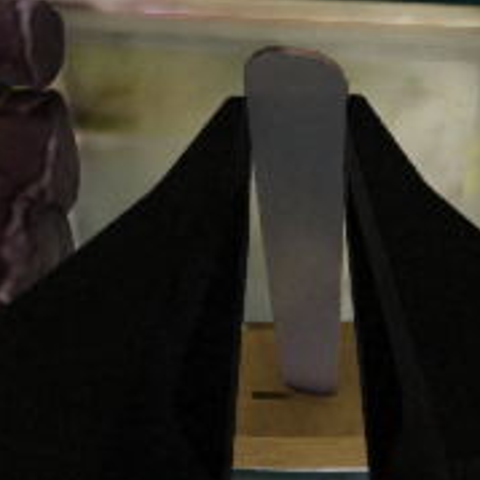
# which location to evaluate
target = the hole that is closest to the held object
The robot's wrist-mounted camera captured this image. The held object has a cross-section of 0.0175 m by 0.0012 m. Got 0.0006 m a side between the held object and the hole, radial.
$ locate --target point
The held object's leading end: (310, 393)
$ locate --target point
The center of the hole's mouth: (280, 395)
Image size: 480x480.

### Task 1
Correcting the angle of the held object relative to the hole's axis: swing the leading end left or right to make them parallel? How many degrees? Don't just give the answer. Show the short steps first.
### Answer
Leading end at (310, 393)
50 mm back along its center line: (307, 331)
If it were straight, that would be at (307, 316)
The difference has a component of 1.6 px left
At about 3.76 px/mm, that's 1.6 / 3.76 = 0.4 mm
Its rear end leans asin(0.4 / 50) = 0° that way
Answer: 0°
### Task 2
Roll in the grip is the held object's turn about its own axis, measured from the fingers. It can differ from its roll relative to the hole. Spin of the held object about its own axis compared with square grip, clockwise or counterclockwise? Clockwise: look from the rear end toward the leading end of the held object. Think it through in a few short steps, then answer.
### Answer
Across its leading end, its midline runs from (292, 390) to (328, 397)
Square in the fingers, that would run from (292, 394) to (328, 393)
So it's rolled about 13° clockwise
Answer: Clockwise
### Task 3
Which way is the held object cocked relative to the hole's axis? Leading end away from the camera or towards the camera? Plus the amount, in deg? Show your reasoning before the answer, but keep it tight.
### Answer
If it were straight, the held object would be seen about 26° from end-on
It's seen about 20° from end-on
Its rear end leans 26 - 20 = 6° towards the camera, so its leading end points away from the camera
Answer: Away, 6°
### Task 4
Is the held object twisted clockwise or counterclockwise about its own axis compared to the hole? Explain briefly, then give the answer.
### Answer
Across its leading end, its midline runs from (292, 390) to (328, 397)
Matched to the hole, that would run from (292, 394) to (328, 393)
So it's rolled about 12° clockwise
Answer: Clockwise
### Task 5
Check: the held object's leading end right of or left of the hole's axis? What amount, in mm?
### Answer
Right, 9.8 mm
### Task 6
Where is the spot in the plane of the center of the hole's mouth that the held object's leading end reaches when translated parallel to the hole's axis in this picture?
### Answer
(310, 395)
